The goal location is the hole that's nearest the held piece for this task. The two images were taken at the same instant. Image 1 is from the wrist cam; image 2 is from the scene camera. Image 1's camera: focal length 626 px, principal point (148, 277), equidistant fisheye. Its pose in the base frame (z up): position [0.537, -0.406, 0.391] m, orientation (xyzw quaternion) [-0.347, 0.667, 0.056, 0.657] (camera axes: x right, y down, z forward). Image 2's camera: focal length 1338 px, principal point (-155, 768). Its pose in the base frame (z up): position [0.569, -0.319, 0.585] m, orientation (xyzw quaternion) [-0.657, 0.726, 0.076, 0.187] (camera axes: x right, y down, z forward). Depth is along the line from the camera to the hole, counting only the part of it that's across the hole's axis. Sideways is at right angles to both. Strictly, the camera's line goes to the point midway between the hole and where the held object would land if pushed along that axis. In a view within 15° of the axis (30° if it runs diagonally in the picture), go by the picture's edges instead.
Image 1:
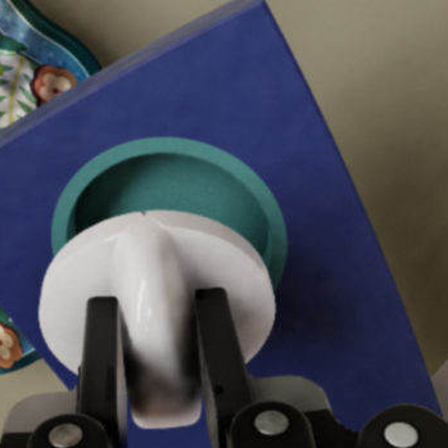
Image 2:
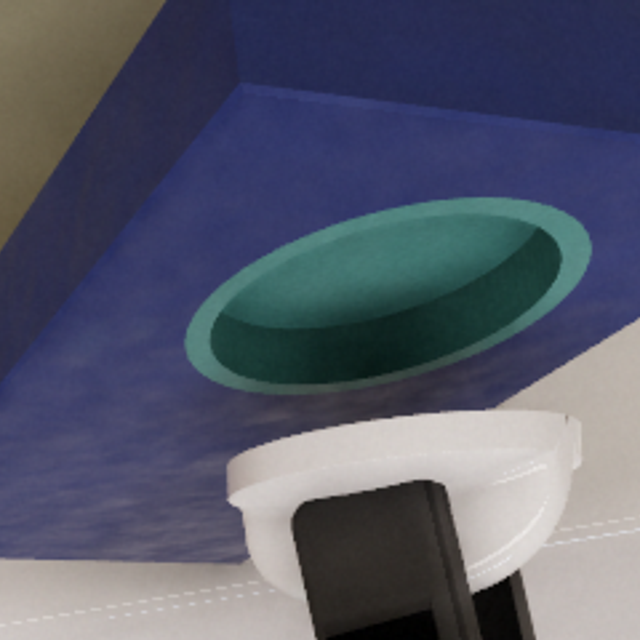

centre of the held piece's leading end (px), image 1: (156, 304)
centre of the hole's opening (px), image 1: (167, 249)
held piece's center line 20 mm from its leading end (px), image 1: (160, 375)
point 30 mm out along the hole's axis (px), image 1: (156, 321)
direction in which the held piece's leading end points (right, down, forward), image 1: [-0.03, -0.66, 0.75]
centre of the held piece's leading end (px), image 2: (395, 449)
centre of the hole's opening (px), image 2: (378, 309)
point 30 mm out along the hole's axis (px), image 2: (404, 488)
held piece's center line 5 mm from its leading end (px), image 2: (396, 482)
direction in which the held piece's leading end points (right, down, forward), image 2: [-0.05, -1.00, -0.03]
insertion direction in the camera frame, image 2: [-0.07, -0.98, 0.17]
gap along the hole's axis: 24 mm
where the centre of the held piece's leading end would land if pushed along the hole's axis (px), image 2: (374, 309)
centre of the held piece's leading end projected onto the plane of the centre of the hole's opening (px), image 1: (165, 250)
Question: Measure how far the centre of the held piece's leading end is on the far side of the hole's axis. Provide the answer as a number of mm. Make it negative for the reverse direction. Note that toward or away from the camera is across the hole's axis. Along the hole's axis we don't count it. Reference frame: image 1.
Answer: 0
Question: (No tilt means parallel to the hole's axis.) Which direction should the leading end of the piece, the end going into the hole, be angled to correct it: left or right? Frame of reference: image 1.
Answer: right
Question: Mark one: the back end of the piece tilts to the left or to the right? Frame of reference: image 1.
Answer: right
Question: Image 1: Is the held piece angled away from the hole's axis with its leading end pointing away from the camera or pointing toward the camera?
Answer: toward
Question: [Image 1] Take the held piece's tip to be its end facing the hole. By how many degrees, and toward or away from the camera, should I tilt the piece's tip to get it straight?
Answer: 7.8 degrees, away from the camera.
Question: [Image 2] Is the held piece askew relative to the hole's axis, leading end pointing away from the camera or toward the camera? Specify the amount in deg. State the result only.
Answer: toward, 10.1°
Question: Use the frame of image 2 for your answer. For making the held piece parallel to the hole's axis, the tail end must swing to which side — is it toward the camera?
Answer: yes
